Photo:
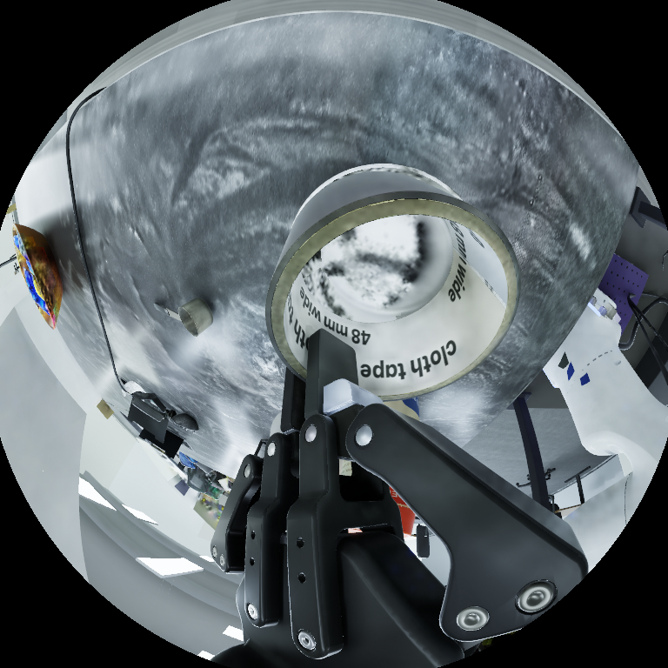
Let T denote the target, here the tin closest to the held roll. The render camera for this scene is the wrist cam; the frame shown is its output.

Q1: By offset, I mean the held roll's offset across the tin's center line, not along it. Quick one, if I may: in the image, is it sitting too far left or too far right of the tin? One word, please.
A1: left
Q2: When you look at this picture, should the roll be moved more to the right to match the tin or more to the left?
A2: right
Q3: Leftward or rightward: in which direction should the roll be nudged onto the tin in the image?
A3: Rightward
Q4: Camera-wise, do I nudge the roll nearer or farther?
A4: farther
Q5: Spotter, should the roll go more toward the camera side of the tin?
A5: No
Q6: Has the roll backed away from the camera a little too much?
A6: No
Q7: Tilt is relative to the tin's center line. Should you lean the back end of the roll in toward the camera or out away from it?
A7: toward
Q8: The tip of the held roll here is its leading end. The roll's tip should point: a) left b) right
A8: b
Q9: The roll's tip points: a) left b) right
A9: a
